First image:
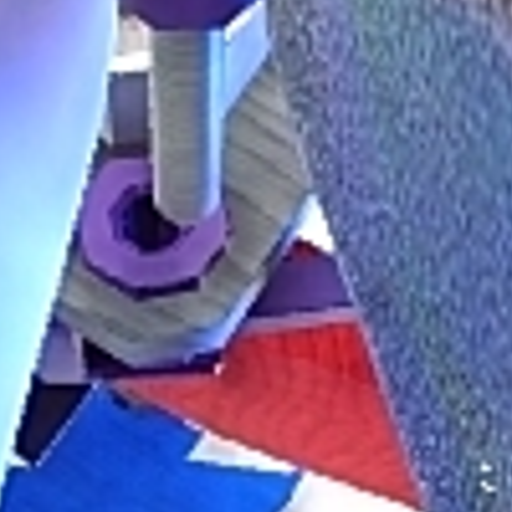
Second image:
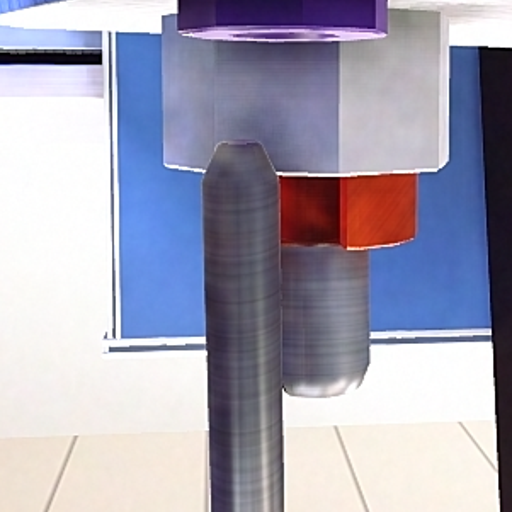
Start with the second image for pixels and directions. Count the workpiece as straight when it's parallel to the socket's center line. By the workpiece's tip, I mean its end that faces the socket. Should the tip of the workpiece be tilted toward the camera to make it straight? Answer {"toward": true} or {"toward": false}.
{"toward": false}
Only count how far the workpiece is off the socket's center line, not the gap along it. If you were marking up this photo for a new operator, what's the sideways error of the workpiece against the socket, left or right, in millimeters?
Left, 4.1 mm
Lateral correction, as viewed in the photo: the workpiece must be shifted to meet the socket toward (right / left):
Right
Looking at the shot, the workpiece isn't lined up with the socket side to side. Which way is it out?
Left
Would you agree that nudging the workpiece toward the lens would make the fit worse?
Yes
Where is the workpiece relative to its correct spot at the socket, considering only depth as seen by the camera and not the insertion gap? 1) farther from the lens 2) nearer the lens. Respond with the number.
2
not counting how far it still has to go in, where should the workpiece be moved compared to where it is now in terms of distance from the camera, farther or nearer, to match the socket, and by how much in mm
farther, 3.4 mm
